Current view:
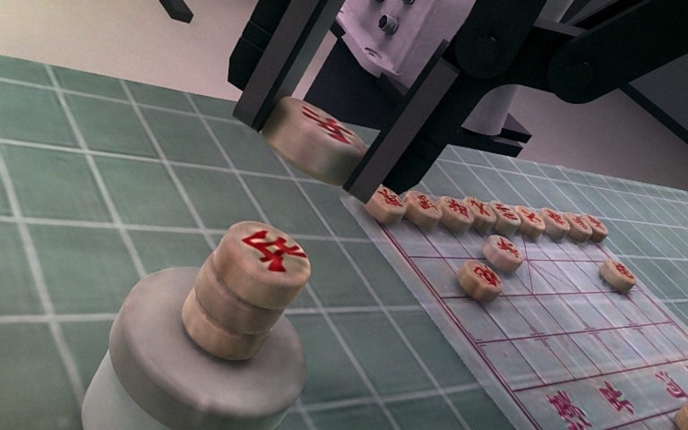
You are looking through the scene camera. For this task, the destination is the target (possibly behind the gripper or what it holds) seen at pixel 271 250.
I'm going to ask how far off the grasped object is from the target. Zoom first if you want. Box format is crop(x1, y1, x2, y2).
crop(110, 20, 420, 330)
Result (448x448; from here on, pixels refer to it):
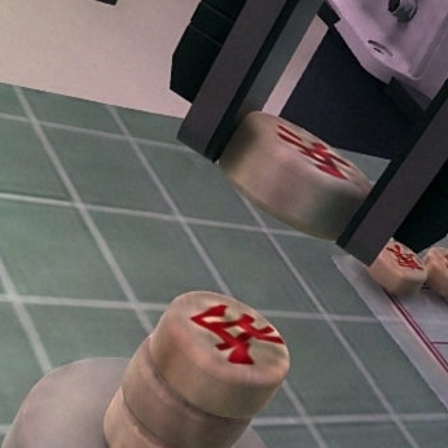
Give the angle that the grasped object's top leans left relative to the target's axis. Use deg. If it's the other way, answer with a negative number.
-1
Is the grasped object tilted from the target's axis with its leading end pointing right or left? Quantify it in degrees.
1° left
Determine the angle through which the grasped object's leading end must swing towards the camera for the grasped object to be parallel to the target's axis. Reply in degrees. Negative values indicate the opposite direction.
-9
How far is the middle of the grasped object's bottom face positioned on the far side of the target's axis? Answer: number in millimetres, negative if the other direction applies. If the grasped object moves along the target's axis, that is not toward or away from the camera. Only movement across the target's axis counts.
-4.7
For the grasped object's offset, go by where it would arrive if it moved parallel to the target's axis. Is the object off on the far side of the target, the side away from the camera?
No
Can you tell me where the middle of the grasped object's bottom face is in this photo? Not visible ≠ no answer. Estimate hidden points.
(280, 200)
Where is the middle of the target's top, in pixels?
(232, 333)
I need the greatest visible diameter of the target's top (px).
135
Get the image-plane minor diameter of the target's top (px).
72
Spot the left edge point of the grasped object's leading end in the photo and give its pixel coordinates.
(216, 159)
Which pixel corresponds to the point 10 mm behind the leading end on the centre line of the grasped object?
(312, 150)
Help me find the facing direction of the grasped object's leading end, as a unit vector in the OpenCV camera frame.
[-0.53, 0.79, 0.30]
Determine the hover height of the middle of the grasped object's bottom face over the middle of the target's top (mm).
30.0
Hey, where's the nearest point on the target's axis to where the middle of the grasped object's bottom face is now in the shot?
(311, 205)
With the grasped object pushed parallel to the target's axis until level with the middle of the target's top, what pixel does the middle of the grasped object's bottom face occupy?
(201, 331)
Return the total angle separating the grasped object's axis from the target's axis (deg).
9
